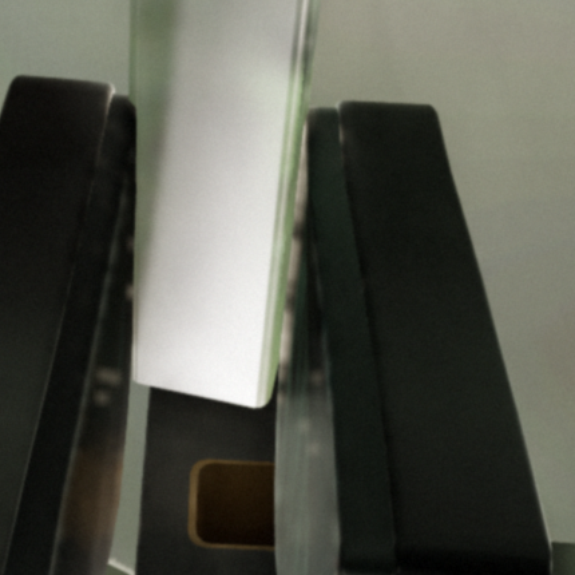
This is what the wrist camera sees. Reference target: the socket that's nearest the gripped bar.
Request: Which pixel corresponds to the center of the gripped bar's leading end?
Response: (203, 367)

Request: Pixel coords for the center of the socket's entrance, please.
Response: (275, 505)

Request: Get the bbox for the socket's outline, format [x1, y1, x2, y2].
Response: [194, 462, 357, 550]

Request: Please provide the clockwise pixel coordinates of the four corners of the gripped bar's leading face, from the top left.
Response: (143, 322), (282, 351), (267, 415), (123, 384)

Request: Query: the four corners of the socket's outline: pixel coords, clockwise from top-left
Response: (198, 462), (352, 469), (357, 550), (194, 542)

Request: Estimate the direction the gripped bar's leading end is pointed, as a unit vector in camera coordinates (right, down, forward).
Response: [-0.04, 0.77, 0.63]

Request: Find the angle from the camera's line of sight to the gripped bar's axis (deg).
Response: 37

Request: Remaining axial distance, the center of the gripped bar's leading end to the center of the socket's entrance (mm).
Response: 12.9 mm

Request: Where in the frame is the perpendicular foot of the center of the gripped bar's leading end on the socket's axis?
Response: (288, 374)

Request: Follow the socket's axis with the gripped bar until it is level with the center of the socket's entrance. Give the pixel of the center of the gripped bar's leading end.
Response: (197, 498)

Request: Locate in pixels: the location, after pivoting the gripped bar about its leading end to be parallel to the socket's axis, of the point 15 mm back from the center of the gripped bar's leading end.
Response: (212, 186)

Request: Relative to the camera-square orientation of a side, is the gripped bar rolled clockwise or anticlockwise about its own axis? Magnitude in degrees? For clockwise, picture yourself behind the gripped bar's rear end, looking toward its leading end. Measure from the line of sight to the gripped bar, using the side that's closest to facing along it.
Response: 10° clockwise

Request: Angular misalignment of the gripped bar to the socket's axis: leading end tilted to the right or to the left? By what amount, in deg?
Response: 1° left

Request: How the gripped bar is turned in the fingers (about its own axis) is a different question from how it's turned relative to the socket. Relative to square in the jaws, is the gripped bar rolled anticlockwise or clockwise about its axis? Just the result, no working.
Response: Clockwise

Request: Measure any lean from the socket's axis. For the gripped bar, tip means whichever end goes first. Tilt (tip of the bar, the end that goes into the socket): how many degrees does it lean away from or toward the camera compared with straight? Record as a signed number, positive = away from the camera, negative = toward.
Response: 6°

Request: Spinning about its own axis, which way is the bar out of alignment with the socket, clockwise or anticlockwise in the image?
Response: It's out clockwise.

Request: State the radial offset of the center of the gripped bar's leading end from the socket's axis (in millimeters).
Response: 5.4
